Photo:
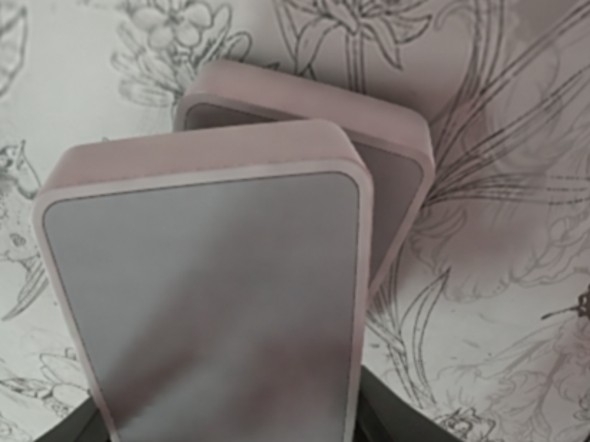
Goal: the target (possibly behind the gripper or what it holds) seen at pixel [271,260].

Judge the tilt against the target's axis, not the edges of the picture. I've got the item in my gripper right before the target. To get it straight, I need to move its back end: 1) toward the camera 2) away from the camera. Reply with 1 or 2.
2
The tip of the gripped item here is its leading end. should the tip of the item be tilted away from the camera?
no
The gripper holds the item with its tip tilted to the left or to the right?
The tip is tilted to the left.
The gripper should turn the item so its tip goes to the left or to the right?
So the tip goes to the right.
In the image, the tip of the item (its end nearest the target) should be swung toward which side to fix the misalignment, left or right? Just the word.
right
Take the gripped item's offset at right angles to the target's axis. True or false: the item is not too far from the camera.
True
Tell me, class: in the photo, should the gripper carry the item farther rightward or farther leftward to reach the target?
It should carry it farther rightward.
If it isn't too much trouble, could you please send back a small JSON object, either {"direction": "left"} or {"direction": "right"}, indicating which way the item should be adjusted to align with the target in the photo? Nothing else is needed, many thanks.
{"direction": "right"}
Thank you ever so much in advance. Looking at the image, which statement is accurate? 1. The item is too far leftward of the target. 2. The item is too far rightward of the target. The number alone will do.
1
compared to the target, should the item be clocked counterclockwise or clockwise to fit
clockwise
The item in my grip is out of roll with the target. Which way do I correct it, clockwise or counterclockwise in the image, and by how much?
Clockwise, by 15°.
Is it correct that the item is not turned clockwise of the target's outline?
Yes
